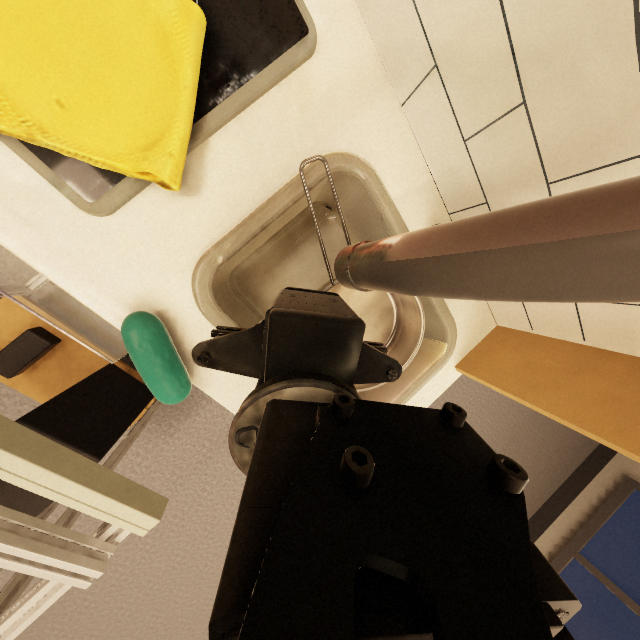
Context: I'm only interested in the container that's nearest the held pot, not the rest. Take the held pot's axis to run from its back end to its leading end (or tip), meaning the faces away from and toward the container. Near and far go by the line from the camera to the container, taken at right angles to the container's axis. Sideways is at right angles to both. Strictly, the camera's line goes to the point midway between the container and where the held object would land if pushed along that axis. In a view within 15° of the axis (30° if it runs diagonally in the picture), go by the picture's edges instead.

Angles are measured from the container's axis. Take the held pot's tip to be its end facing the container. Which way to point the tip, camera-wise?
Toward the camera.

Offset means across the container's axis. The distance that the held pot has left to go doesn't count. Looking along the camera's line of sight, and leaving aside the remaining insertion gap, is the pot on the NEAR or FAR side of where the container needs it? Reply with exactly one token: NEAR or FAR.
NEAR

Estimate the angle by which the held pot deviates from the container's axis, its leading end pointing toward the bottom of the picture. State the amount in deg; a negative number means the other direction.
-8

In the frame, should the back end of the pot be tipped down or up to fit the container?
up
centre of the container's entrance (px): (355, 320)
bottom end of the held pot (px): (351, 323)
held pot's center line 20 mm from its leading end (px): (360, 332)
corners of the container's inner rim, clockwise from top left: (190, 285), (353, 149), (459, 343), (357, 441)
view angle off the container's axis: 29 degrees
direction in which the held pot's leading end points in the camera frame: [-0.18, -0.33, 0.93]
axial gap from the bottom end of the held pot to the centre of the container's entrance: 12.3 mm
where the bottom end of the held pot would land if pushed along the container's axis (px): (346, 320)
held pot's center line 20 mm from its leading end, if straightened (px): (362, 330)
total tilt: 9 degrees
